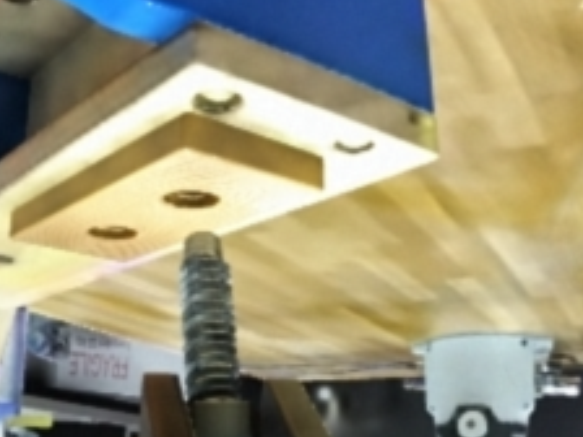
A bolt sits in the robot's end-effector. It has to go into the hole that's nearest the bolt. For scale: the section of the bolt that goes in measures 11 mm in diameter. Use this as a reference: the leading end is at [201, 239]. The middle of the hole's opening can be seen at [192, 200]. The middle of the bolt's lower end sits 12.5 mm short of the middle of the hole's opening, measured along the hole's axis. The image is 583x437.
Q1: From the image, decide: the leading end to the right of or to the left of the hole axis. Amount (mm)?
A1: 2.5 mm right
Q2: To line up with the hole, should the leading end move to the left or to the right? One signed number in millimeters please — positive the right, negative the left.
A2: -2.5
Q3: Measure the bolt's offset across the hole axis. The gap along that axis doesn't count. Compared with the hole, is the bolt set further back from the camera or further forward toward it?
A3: Further forward
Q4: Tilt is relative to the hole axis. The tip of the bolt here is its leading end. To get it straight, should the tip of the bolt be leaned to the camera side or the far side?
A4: Lean it 16° to the camera side.
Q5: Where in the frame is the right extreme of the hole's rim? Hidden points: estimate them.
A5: [221, 201]
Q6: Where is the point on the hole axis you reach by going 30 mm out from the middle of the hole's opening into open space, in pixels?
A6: [187, 325]
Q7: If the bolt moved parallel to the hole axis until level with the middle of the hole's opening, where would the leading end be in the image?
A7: [203, 186]
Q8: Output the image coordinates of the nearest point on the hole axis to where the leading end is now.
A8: [190, 251]
